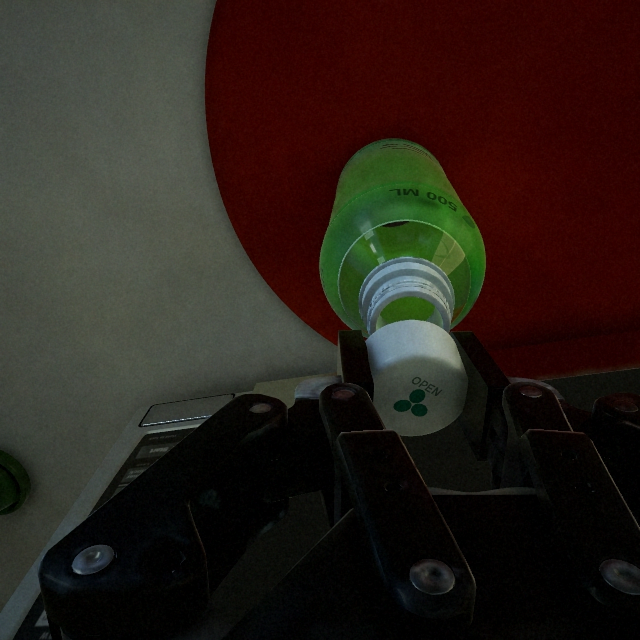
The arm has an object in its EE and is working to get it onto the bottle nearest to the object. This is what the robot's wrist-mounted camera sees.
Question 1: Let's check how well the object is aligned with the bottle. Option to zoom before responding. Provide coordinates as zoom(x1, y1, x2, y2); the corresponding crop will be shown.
zoom(340, 230, 520, 410)
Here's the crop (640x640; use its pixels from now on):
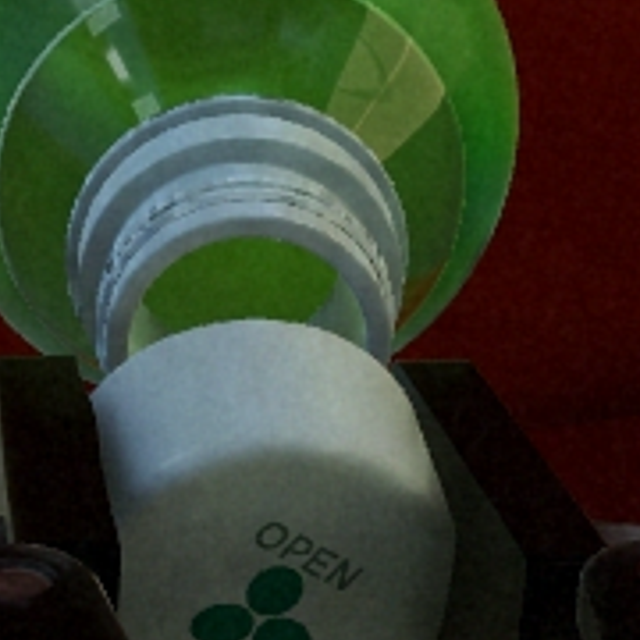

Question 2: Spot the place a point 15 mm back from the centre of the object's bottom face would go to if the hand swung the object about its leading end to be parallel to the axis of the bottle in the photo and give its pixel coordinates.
(248, 556)

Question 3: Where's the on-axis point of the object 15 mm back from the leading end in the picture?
(264, 578)

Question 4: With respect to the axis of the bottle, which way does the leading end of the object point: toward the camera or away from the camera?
Toward

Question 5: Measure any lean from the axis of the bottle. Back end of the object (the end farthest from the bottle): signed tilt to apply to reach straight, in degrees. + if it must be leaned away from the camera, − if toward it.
-9°

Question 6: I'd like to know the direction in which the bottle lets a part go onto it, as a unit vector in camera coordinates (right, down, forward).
[0.08, -0.41, 0.91]

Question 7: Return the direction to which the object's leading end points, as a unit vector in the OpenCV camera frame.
[-0.01, -0.53, 0.85]

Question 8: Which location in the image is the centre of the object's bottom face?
(238, 463)

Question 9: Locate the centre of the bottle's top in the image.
(247, 347)

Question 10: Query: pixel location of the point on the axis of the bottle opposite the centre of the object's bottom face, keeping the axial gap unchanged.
(255, 403)

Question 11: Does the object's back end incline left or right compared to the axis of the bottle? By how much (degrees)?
Right, 4°

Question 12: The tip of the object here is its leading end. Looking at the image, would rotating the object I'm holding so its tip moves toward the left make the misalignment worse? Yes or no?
Yes

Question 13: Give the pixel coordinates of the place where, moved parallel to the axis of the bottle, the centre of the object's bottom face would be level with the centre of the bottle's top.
(231, 405)

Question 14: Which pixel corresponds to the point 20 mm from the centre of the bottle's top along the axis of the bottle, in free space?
(262, 456)

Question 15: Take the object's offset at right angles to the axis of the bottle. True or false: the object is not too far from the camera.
False

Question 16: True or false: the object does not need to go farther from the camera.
True

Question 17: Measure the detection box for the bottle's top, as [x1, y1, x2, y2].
[107, 217, 392, 471]

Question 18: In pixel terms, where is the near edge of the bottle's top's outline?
(231, 214)

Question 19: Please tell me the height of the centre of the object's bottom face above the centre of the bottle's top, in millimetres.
11 mm
